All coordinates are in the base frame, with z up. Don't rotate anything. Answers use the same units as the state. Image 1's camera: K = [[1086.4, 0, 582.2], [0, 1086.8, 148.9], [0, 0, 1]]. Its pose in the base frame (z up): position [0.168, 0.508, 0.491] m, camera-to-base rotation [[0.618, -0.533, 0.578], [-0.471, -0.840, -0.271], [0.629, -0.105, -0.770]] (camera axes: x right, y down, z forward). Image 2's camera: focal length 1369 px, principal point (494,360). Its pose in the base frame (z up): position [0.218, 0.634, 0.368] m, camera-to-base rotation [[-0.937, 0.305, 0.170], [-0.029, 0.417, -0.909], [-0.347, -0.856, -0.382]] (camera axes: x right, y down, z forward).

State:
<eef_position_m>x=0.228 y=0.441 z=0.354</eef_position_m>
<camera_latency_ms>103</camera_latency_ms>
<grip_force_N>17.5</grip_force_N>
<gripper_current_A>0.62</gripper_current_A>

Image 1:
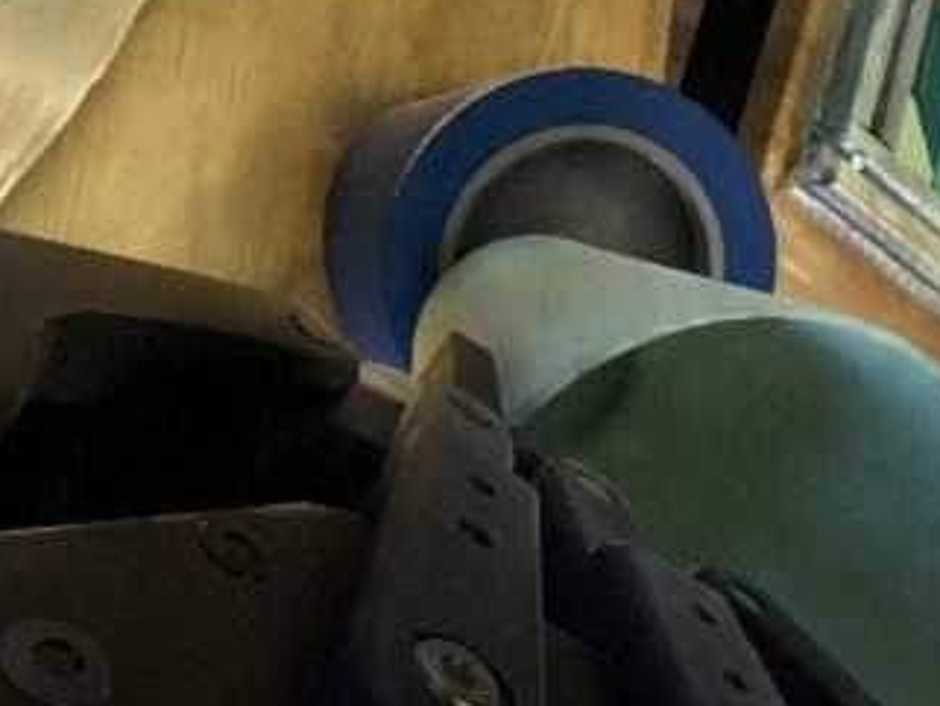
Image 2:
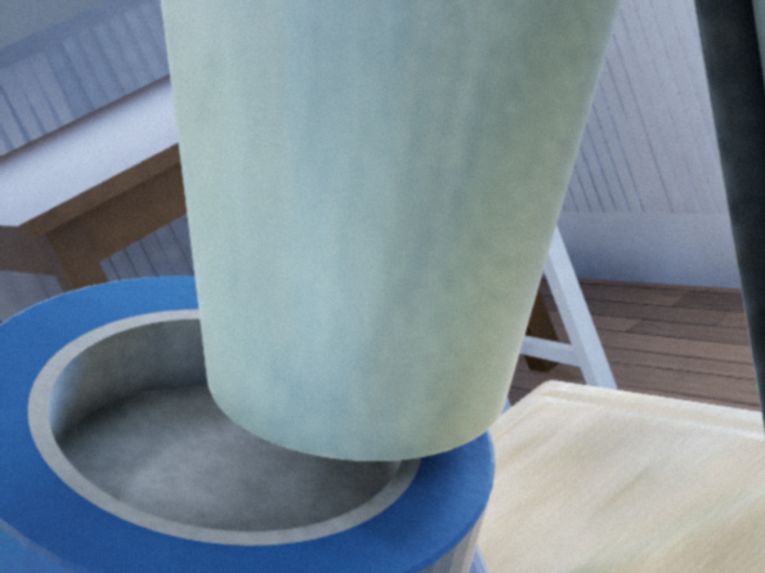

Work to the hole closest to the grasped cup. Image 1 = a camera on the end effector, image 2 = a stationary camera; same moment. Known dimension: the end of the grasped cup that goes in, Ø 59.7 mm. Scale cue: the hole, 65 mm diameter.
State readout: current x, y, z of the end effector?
x=0.228 y=0.441 z=0.354
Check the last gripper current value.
0.62 A
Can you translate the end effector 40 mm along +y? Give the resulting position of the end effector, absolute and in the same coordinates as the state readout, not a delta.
x=0.228 y=0.481 z=0.354
